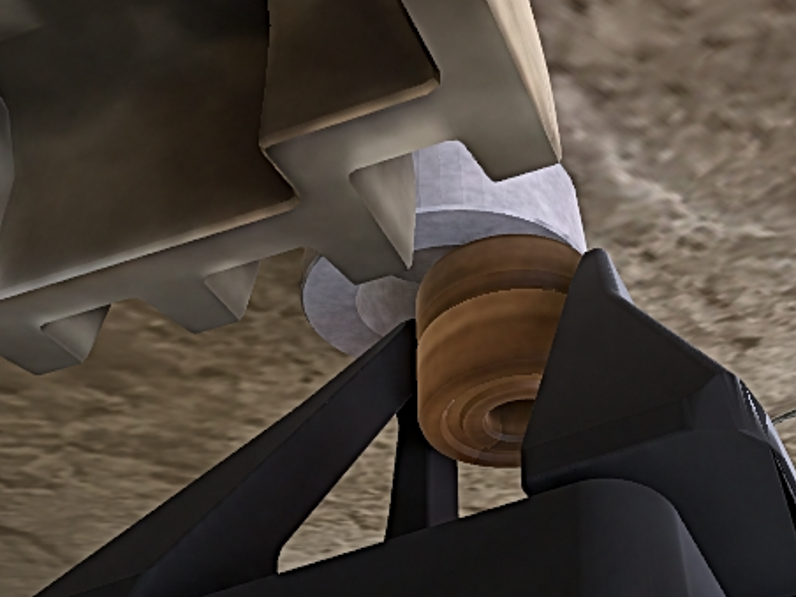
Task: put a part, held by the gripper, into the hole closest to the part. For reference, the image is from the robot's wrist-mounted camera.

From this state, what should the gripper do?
Tilt the part's rear end 5° to the far side, pivoting on its leading end. Move the part 11.1 mm left and 5.3 mm to the far side. Then push it straight in.

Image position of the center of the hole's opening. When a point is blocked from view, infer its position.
x=448, y=300

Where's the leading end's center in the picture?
x=507, y=291

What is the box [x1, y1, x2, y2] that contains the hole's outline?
[356, 245, 539, 348]

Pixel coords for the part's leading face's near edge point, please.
x=505, y=230

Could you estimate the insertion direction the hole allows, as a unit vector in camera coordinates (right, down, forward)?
[-0.09, -0.72, 0.68]

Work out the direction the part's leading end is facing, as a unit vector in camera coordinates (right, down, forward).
[-0.08, -0.67, 0.74]

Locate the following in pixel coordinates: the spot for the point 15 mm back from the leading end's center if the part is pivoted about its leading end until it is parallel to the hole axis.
x=516, y=365

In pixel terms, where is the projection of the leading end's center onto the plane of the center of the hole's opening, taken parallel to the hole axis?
x=506, y=279
